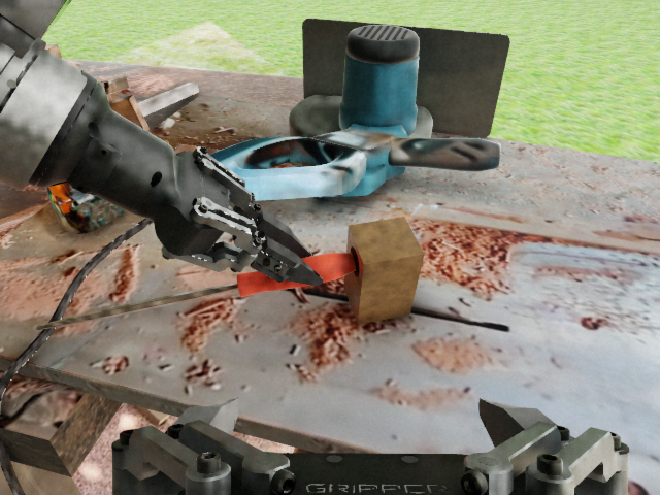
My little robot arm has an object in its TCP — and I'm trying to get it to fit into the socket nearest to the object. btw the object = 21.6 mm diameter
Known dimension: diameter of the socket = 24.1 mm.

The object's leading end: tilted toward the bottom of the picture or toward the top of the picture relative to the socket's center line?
Up
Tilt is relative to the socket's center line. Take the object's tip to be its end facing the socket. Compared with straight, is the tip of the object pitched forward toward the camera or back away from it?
The tip is pitched forward toward the camera.
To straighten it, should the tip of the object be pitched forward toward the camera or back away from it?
The tip should be pitched back away from the camera.
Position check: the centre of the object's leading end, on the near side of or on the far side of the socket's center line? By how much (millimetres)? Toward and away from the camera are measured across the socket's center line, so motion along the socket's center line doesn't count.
Hard to tell from this view: probably between 12 mm to the near side and 3 mm to the far side. I'd look again from closer, or from another side.
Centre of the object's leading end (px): (353, 261)
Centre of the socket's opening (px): (354, 261)
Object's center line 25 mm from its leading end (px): (321, 268)
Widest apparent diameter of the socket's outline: 32 px
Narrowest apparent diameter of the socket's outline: 7 px
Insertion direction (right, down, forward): [0.97, -0.16, 0.19]
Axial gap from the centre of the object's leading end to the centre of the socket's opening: 1 mm
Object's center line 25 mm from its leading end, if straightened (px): (321, 267)
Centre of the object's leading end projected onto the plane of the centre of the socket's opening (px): (354, 261)
